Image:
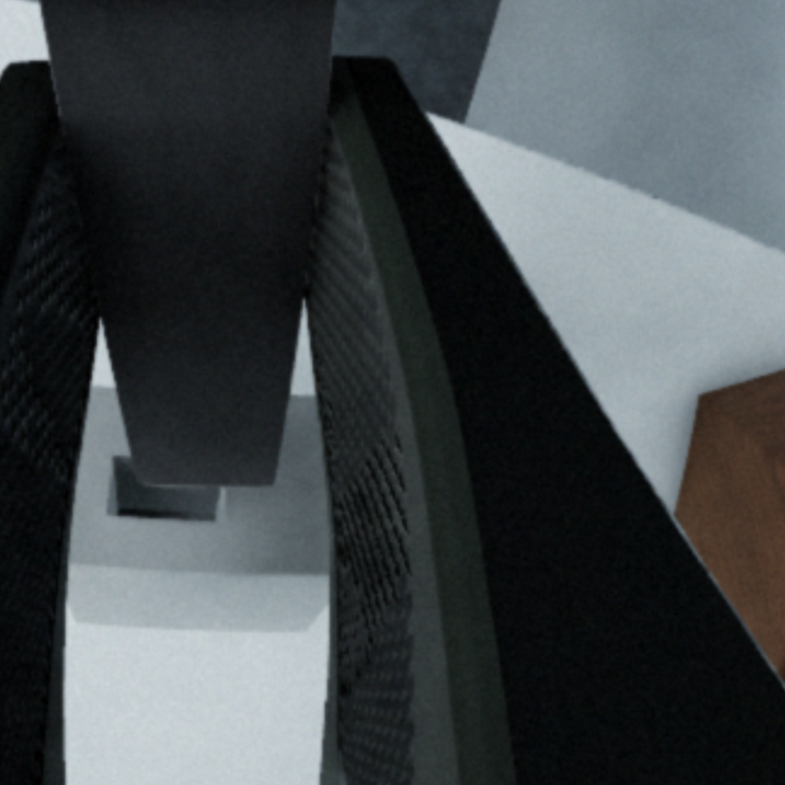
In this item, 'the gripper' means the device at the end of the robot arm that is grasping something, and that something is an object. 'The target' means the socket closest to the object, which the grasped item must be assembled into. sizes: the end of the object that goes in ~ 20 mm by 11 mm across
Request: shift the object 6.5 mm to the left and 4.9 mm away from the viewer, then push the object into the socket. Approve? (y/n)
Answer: No. Tilt the object's rear end 4° to the right, pivoting on its leading end. Then make that move, and slide it straight in.
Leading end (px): (207, 473)
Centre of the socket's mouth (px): (167, 488)
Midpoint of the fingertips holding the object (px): (198, 146)
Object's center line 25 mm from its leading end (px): (205, 392)
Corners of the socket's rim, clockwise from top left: (112, 455), (226, 461), (225, 521), (106, 515)
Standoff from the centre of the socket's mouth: 17.8 mm
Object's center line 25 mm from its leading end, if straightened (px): (219, 390)
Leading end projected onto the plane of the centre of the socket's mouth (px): (201, 516)
